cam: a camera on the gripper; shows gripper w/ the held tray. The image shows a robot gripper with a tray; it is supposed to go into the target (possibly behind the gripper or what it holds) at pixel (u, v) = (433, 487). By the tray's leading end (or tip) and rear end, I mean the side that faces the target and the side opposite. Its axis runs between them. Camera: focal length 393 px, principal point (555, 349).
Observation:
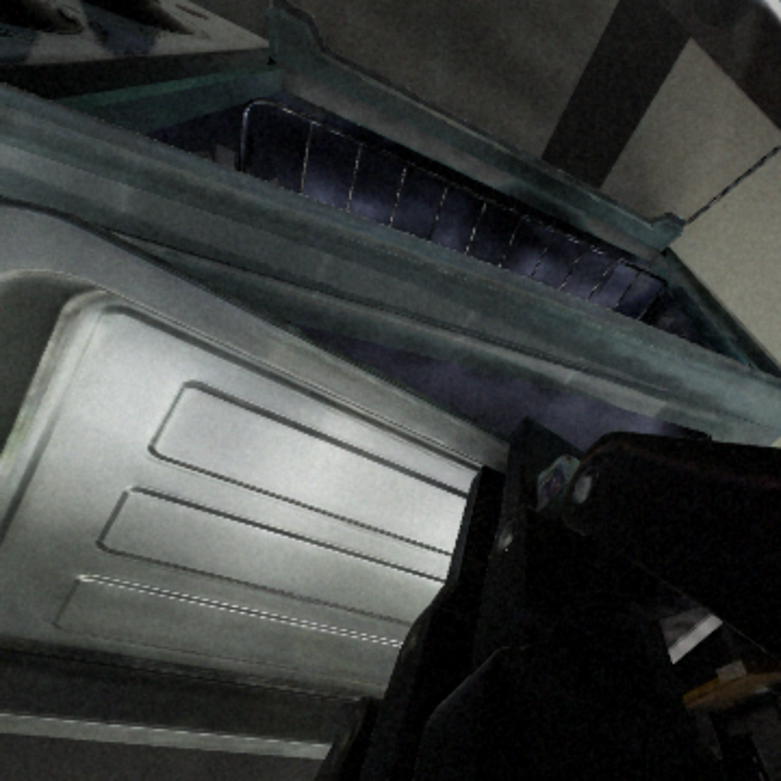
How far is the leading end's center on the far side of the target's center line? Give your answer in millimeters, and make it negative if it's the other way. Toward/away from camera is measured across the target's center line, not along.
-1.1
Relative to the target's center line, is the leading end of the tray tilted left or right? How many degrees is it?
right, 1 degree
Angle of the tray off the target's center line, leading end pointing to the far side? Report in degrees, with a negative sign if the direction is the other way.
14
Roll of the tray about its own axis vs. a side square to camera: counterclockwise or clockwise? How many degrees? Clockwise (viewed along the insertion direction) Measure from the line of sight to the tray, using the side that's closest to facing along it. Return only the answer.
clockwise, 24 degrees
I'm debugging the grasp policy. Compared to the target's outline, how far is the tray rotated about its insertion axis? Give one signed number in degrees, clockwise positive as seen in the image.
13°
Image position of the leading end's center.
(399, 589)
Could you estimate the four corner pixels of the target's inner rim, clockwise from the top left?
(38, 249), (726, 435), (574, 572), (109, 545)
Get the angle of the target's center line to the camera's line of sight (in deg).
58 degrees
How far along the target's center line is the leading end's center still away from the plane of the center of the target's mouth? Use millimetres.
38.8 mm
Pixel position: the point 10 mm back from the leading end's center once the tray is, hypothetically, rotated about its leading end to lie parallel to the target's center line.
(394, 624)
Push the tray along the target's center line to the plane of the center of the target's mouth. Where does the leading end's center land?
(414, 485)
